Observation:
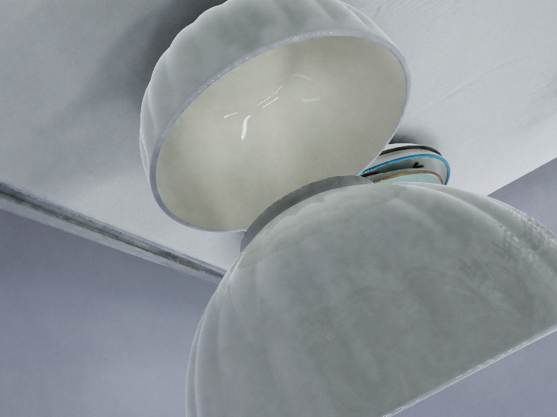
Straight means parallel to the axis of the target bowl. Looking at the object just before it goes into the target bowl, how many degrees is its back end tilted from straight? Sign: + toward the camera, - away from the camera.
+4°
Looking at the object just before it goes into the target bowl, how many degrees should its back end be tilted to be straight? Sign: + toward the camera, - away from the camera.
-4°
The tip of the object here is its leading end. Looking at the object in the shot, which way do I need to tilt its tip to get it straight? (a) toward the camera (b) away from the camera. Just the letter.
a
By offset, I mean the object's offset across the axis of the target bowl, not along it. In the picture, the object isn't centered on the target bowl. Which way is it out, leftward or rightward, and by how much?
Leftward, 6.0 mm
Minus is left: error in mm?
-6.0 mm
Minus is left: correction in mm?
6.0 mm
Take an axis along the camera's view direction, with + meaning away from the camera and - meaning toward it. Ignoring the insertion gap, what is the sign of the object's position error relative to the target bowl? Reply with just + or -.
-
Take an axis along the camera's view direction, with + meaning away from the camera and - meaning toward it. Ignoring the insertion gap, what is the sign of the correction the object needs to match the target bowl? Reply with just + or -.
+
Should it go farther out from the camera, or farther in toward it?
Farther out from the camera, 13.7 mm.
